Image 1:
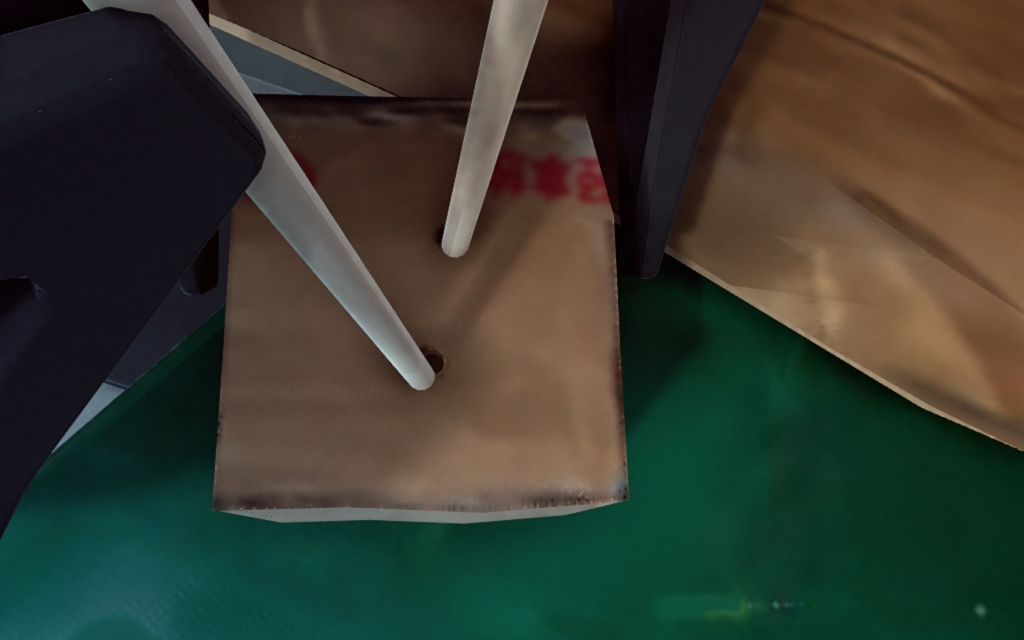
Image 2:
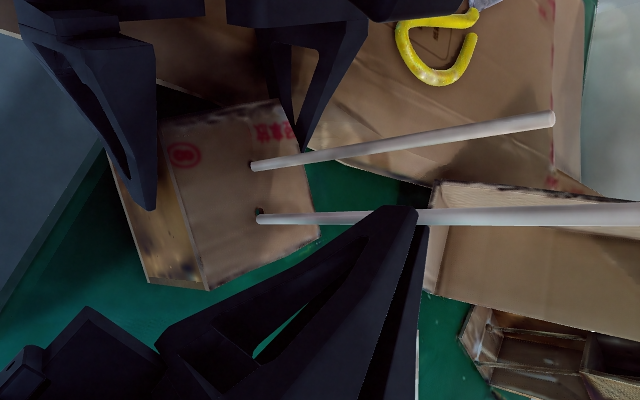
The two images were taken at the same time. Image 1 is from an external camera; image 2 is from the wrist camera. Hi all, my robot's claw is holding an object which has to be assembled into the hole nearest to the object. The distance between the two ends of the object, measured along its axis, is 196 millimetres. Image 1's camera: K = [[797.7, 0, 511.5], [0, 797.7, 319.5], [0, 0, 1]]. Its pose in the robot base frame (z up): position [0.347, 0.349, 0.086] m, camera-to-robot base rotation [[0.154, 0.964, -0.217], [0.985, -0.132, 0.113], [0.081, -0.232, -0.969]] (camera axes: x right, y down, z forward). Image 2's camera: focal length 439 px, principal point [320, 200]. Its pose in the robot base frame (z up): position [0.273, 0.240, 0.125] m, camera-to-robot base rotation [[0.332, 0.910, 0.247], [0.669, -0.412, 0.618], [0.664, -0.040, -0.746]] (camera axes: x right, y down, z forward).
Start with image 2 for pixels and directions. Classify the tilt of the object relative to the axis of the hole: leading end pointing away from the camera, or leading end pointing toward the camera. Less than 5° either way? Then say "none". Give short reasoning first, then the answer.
If it were straight, the object would be seen about 34° from end-on
It's seen about 27° from end-on
Its tail end leans 34 - 27 = 7° toward the camera, so its leading end points away from the camera
Final answer: Away
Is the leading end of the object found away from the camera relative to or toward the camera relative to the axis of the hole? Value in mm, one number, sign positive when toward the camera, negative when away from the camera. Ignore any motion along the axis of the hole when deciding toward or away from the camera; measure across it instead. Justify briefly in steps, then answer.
Leading end at [259, 219], hole at [259, 212]
Gap along the axis ≈ 0.8 mm
Pushed straight in, it lands at [258, 219]
Its miss has a component of 1.3 px toward the camera
Scale that way ≈ 1.72 px/mm
Offset = 1.3 / 1.72 = 0.8 mm
Final answer: +0.8
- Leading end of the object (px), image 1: [422, 377]
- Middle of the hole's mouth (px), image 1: [431, 362]
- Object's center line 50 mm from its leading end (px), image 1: [358, 292]
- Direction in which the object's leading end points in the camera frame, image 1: [0.04, 0.27, 0.96]
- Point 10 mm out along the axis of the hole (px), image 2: [271, 212]
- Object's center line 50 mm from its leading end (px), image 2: [317, 218]
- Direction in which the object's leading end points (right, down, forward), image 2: [-0.57, 0.04, 0.82]
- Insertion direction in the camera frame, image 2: [-0.66, 0.04, 0.75]
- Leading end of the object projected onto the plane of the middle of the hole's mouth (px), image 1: [422, 378]
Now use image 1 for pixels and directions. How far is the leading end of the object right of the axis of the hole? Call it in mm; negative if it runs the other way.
-1.6
